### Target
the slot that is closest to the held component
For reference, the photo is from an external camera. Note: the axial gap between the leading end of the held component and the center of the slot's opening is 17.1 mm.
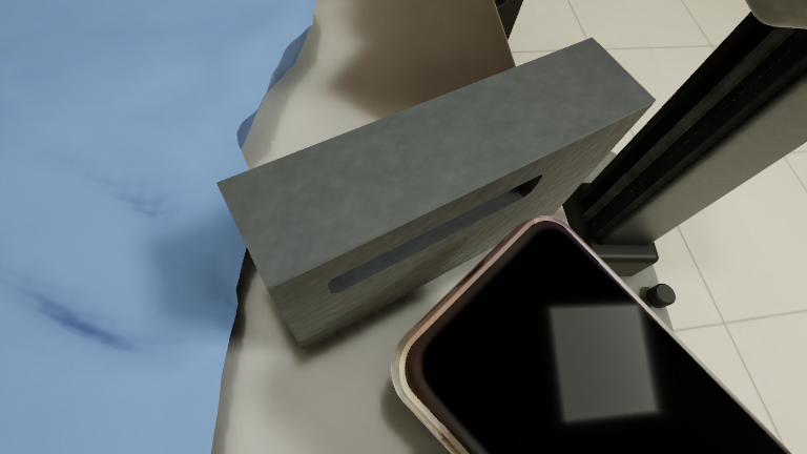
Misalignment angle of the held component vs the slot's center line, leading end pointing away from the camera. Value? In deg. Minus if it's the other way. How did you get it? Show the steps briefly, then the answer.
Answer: If it were straight, the held component would be seen about 80° from end-on
It's seen about 93° from end-on
Its rear end leans 93 - 80 = 13° farther from the camera, so its leading end points closer to the camera
=> -13
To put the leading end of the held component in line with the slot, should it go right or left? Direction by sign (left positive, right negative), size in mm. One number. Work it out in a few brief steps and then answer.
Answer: Leading end at [464, 276], slot at [442, 232]
Gap along the axis ≈ 17.1 mm
Pushed straight in, it lands at [436, 234]
Its miss has a component of 6.2 px left
Scale that way ≈ 2.94 px/mm
Offset = 6.2 / 2.94 = 2.1 mm
=> -2.1
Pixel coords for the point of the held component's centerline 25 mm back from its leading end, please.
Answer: [519, 334]
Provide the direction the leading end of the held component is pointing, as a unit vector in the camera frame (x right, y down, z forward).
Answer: [-0.68, -0.72, 0.14]
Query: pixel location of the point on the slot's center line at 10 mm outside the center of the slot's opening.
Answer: [458, 256]
